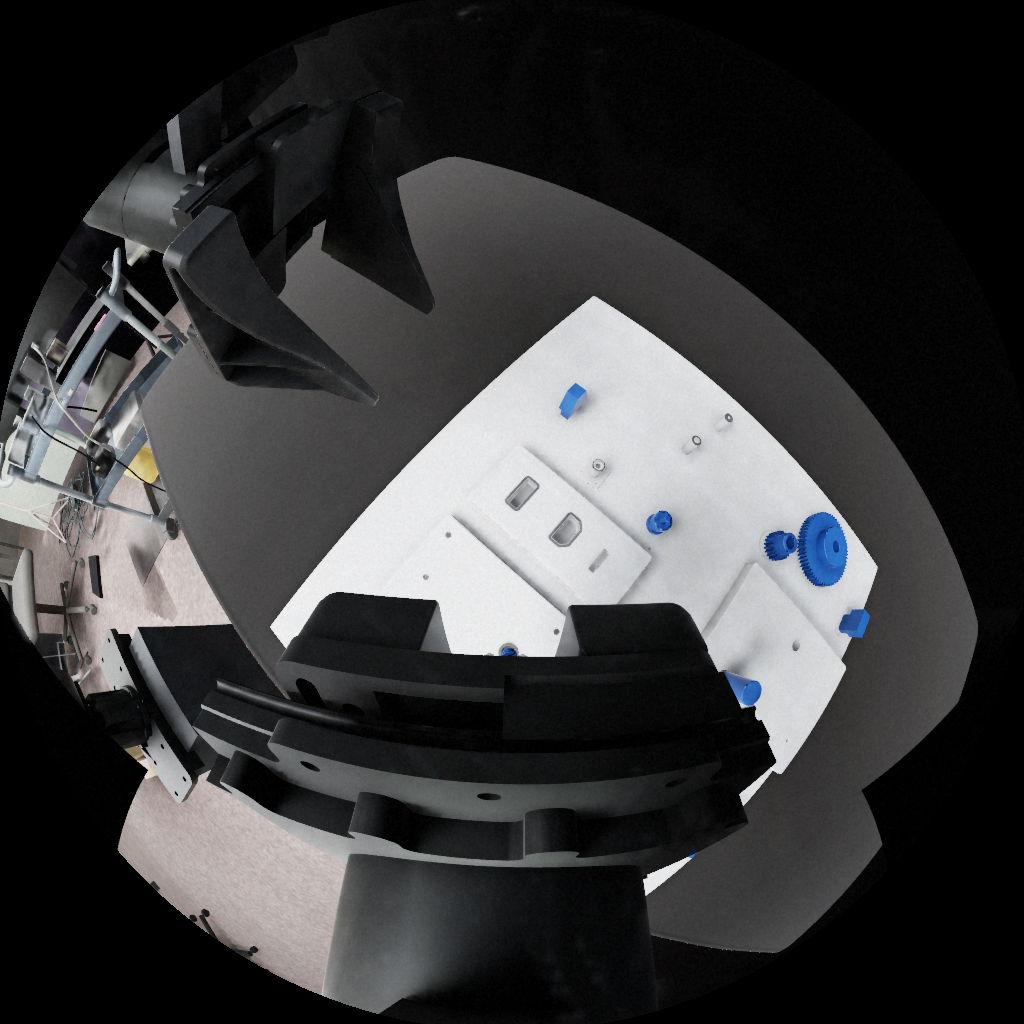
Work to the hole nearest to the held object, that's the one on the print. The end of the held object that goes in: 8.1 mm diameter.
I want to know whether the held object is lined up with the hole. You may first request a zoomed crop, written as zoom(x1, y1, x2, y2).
zoom(460, 590, 560, 690)
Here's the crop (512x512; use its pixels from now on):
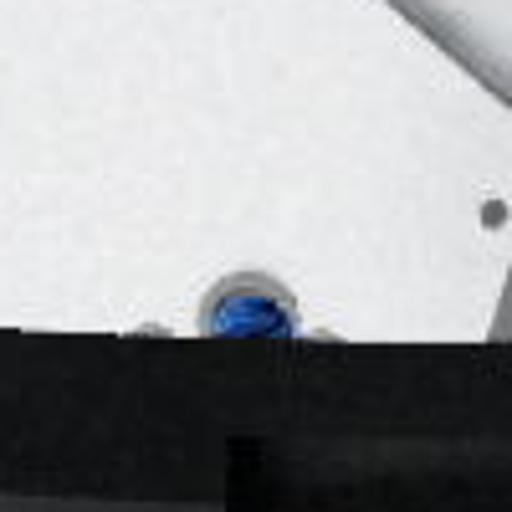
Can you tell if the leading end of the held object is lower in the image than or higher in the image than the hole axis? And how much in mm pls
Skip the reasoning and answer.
5.0 mm higher
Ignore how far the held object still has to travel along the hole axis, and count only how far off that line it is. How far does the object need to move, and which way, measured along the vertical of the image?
5.0 mm toward the bottom
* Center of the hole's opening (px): [248, 321]
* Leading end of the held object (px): [252, 332]
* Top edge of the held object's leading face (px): [252, 294]
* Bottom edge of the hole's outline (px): [248, 357]
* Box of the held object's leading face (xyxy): [213, 294, 293, 369]
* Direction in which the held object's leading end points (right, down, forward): [0.06, 0.09, 0.99]
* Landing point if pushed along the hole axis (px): [258, 281]
